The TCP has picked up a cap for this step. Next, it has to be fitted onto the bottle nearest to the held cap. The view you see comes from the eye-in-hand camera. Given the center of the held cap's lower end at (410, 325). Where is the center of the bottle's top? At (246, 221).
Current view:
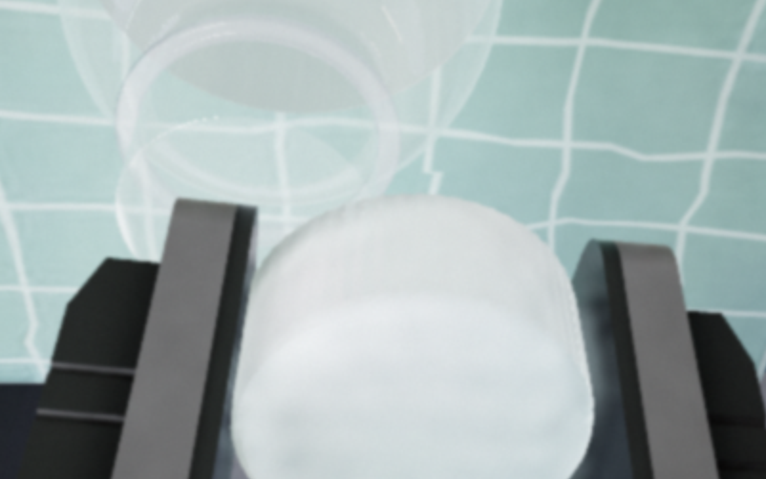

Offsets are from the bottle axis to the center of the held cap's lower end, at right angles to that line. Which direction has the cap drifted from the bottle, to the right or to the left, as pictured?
It has drifted to the right.

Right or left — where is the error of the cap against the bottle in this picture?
Right

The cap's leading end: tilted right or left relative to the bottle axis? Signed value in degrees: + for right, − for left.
-0.4

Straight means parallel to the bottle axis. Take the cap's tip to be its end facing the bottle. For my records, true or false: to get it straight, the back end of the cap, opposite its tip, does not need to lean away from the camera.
False

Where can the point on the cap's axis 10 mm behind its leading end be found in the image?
(412, 406)

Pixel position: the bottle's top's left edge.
(113, 211)

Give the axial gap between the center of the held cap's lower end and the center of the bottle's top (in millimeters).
14.8

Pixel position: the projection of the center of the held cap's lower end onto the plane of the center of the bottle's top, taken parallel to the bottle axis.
(409, 218)

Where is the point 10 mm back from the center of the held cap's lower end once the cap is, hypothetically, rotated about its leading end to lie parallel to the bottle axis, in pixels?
(411, 412)

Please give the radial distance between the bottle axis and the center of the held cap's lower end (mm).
16.5
